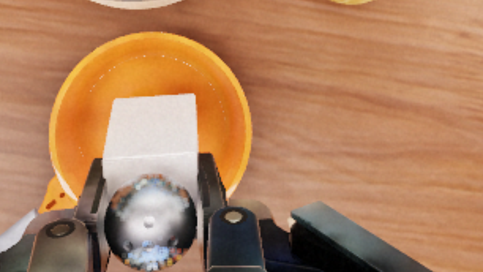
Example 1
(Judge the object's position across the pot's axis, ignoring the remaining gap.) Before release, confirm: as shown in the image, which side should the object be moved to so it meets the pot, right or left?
Left

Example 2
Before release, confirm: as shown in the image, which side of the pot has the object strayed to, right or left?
Right

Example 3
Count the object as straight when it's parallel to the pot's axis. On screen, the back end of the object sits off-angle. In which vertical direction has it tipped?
Down

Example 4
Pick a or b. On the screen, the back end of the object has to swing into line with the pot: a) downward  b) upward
b
